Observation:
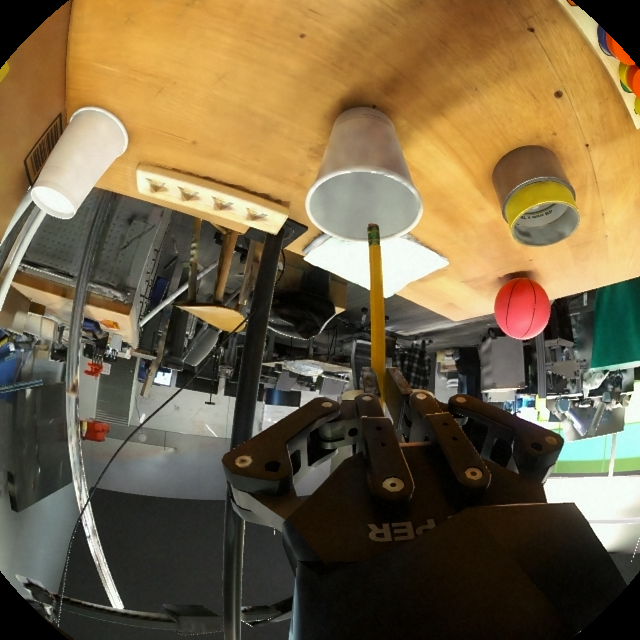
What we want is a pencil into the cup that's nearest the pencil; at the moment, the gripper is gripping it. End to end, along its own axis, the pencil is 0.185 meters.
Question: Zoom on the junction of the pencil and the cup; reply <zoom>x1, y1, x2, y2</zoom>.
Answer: <zoom>220, 120, 470, 370</zoom>
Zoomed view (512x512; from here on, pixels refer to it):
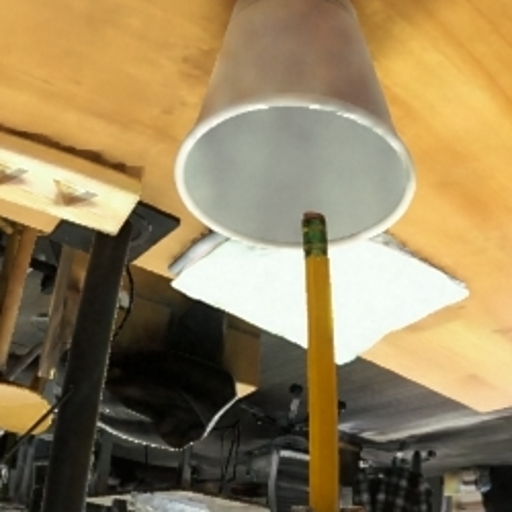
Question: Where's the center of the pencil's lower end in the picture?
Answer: (313, 212)
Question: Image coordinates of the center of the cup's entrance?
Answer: (294, 188)
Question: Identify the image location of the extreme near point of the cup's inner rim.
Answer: (293, 106)
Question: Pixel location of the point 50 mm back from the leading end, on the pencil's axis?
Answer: (320, 349)
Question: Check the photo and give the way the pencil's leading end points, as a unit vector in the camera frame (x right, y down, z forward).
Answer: [0.02, -0.98, 0.20]
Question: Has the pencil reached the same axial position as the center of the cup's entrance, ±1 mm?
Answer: no
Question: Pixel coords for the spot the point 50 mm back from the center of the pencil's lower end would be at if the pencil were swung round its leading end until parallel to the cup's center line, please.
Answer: (310, 343)
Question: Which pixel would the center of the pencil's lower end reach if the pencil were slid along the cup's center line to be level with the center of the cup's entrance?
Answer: (313, 181)
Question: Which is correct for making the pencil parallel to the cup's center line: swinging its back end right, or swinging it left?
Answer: left
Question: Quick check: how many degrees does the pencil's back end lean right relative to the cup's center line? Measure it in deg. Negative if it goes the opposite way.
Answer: 3.9
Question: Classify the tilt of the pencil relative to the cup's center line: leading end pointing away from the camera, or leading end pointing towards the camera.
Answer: towards
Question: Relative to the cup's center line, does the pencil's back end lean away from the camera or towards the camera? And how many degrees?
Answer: away, 5.6°
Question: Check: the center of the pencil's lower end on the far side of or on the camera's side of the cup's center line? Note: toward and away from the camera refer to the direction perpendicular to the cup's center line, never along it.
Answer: camera's side
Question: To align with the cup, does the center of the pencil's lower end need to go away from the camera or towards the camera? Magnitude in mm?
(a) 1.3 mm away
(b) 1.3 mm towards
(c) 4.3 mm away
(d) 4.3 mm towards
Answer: c
